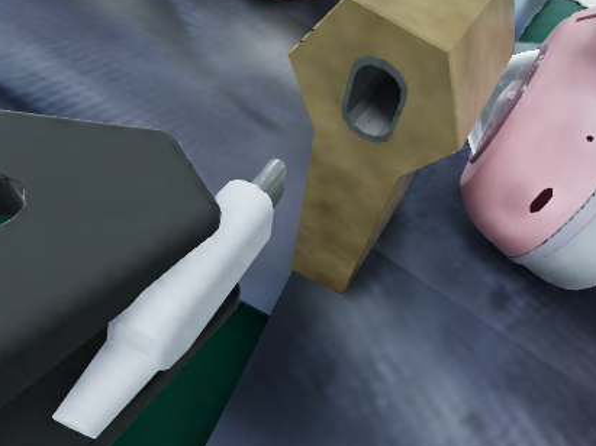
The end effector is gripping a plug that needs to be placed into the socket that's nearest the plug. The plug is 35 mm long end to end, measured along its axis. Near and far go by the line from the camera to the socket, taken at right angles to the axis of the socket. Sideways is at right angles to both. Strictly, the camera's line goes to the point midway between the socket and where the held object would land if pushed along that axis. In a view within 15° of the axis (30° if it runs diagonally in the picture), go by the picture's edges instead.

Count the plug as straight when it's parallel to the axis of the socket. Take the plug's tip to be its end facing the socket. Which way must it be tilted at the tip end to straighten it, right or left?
right
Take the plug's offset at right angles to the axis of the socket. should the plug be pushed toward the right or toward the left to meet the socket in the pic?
toward the right
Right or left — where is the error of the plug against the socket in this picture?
Left
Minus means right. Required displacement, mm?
-2.7 mm
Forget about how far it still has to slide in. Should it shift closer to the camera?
No
